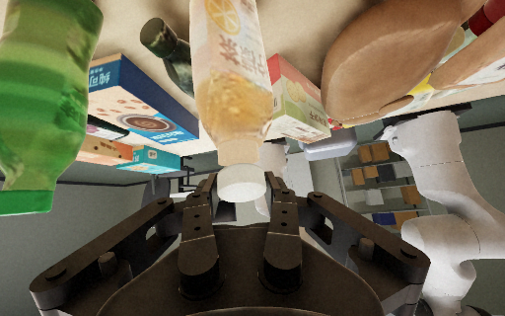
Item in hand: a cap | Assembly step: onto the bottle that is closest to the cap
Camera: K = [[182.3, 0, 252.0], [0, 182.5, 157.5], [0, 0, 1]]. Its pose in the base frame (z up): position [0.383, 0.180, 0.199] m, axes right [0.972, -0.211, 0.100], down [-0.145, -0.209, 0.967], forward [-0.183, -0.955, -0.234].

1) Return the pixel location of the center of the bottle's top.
(239, 162)
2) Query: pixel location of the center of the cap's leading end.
(240, 175)
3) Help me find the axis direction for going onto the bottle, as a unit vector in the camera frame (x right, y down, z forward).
[-0.10, -0.97, 0.23]
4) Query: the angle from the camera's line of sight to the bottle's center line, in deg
77°
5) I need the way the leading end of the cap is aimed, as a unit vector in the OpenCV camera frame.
[-0.12, -0.83, 0.55]
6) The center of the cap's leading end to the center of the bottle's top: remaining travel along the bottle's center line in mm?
9.0 mm
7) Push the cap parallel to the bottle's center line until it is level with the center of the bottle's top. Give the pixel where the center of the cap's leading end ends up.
(239, 164)
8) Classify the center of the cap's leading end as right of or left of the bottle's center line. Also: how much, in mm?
Right, 0.3 mm
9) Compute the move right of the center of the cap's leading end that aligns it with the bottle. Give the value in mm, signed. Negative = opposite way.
-0.3
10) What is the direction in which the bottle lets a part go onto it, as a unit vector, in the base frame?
[0.00, 0.00, -1.00]
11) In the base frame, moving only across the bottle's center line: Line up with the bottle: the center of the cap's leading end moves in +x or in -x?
+x
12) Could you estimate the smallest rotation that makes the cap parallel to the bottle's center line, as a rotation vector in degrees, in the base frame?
[19, -6, 0]
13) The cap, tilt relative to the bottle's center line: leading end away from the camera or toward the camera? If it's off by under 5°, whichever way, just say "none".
Away
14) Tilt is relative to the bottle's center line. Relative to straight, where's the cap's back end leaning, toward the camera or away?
It's leaning toward the camera.
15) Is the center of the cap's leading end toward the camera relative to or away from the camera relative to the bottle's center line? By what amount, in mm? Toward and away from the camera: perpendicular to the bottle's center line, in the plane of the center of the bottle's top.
Can't tell exactly from this view: somewhere between 4.0 mm away and 20.0 mm away. A closer look or another angle would help.
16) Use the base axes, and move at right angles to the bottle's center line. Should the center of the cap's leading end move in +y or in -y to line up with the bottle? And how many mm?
Unclear from this view: somewhere between 2.0 mm +y and 13.0 mm +y. I'd look again from closer, or from another side.
